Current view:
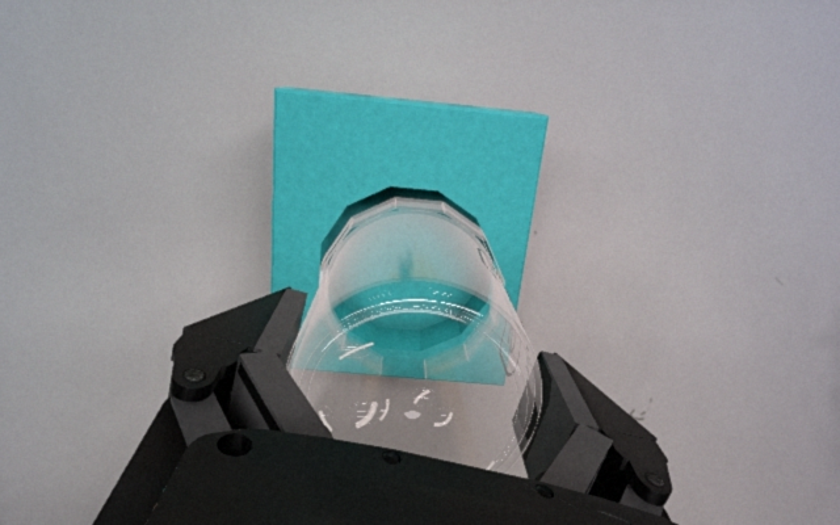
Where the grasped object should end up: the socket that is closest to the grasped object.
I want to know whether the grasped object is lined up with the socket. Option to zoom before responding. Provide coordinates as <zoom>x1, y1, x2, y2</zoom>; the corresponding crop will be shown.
<zoom>210, 180, 530, 500</zoom>
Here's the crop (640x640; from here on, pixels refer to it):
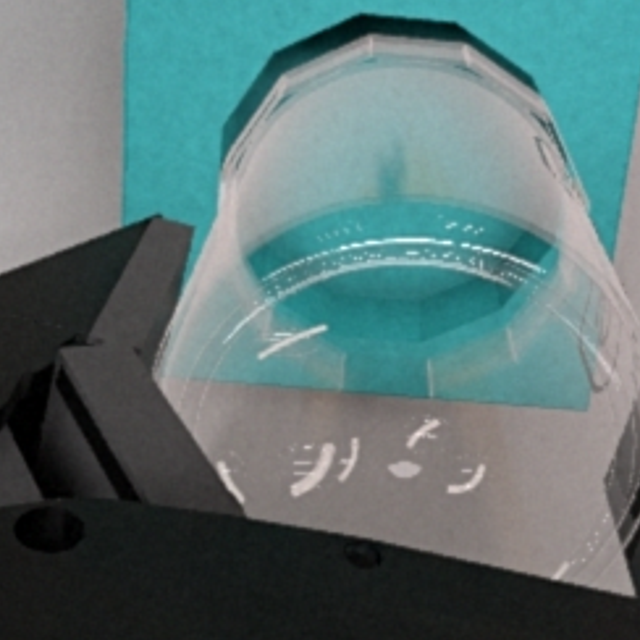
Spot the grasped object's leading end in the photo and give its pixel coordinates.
(401, 207)
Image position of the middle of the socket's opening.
(391, 186)
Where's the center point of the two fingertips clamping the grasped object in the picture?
(408, 337)
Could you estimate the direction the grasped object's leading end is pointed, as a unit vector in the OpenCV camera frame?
[-0.02, -0.31, 0.95]
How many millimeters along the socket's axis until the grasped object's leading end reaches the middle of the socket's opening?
4 mm
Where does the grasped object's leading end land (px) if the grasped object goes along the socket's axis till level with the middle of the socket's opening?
(401, 200)
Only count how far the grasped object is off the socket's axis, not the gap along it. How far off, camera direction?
3 mm too far from the camera.
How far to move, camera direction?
3 mm toward the camera.
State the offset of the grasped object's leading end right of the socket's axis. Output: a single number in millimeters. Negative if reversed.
2
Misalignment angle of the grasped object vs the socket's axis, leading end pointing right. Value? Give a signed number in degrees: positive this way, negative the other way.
-0.4
